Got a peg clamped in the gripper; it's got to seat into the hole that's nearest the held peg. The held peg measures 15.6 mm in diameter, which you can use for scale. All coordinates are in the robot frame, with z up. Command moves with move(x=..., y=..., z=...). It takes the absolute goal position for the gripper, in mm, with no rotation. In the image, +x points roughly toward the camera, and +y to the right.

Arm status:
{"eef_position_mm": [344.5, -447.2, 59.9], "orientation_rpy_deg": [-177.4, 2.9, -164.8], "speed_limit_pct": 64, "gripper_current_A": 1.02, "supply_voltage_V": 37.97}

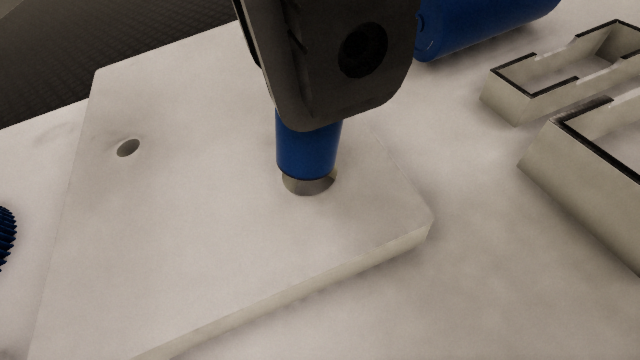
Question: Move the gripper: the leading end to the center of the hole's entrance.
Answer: move(x=339.9, y=-448.0, z=48.8)
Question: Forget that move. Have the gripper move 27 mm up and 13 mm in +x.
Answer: move(x=357.5, y=-447.2, z=86.9)
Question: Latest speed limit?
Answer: 64%
